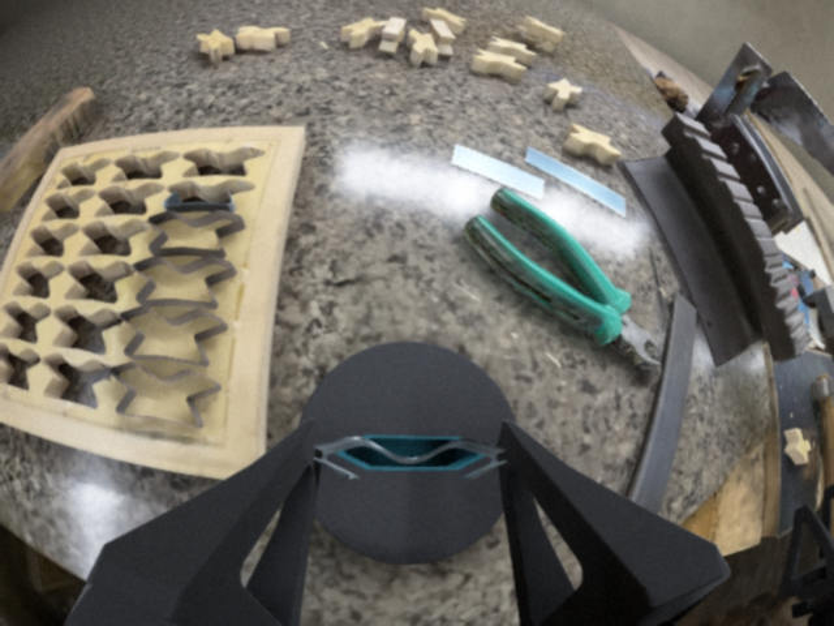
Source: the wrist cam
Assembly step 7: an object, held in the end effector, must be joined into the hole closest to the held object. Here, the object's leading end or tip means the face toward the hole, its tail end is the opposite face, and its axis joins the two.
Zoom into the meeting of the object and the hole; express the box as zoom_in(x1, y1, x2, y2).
zoom_in(230, 296, 560, 626)
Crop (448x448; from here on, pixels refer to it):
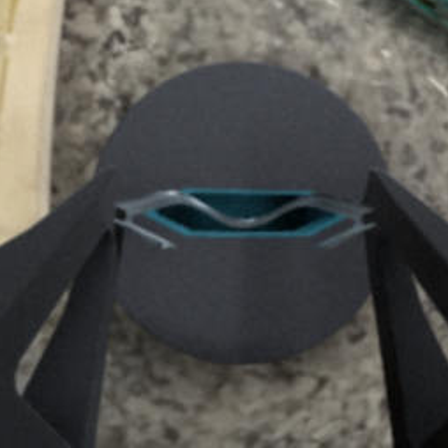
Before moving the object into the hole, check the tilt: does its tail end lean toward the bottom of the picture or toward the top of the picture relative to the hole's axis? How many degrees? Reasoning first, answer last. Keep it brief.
Leading end at (243, 226)
20 mm back along its center line: (244, 222)
If it were straight, that would be at (258, 230)
The difference has a component of 8.1 px toward the top of the picture
At about 4.39 px/mm, that's 8.1 / 4.39 = 1.8 mm
Its tail end leans asin(1.8 / 20) = 5° that way, so its leading end points toward the bottom of the picture
Final answer: up, 5 degrees
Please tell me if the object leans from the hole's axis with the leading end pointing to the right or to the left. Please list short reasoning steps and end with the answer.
Leading end at (243, 226)
20 mm back along its center line: (244, 222)
If it were straight, that would be at (258, 230)
The difference has a component of 14.2 px to the left
At about 4.42 px/mm, that's 14.2 / 4.42 = 3.2 mm
Its tail end leans asin(3.2 / 20) = 9° that way, so its leading end points to the right
Final answer: right
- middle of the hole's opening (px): (250, 213)
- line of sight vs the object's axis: 3 degrees
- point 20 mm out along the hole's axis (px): (262, 214)
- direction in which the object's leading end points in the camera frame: [-0.03, 0.45, 0.89]
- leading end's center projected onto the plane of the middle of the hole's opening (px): (226, 222)
